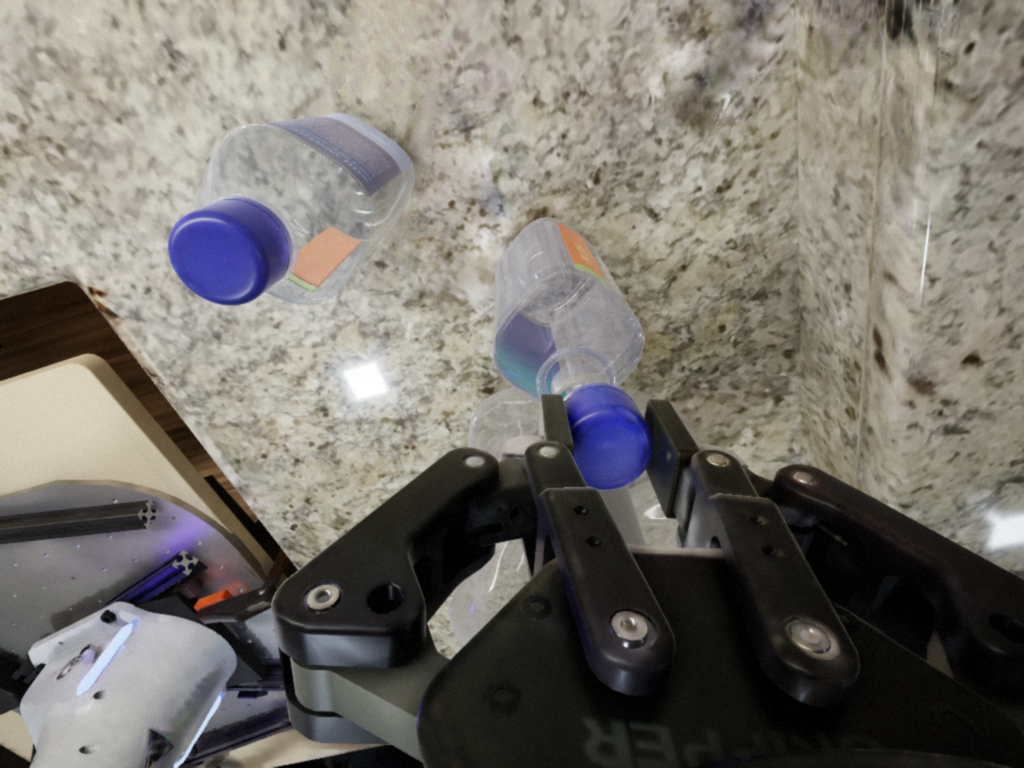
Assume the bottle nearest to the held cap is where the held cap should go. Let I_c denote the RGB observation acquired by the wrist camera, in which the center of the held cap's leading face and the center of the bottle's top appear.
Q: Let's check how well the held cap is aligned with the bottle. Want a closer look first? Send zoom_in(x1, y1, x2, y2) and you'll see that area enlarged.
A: zoom_in(490, 330, 680, 520)
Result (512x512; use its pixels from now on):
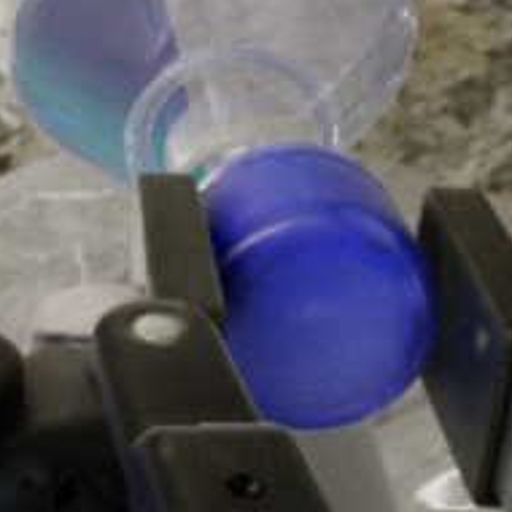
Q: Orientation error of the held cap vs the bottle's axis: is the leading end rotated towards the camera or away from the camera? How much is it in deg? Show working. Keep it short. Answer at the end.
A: If it were straight, the held cap would be seen about 36° from end-on
It's seen about 24° from end-on
Its rear end leans 36 - 24 = 12° towards the camera, so its leading end points away from the camera
So: 12° away
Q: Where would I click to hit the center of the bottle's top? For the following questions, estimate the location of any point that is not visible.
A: (251, 210)
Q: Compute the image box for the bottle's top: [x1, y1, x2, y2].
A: [161, 133, 341, 283]
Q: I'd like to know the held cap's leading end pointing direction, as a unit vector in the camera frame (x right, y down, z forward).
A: [0.01, -0.30, 0.95]
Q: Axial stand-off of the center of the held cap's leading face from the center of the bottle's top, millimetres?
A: 11.7 mm
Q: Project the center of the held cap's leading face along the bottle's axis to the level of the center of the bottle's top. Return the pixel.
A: (272, 204)
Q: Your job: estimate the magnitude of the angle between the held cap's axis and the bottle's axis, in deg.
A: 13
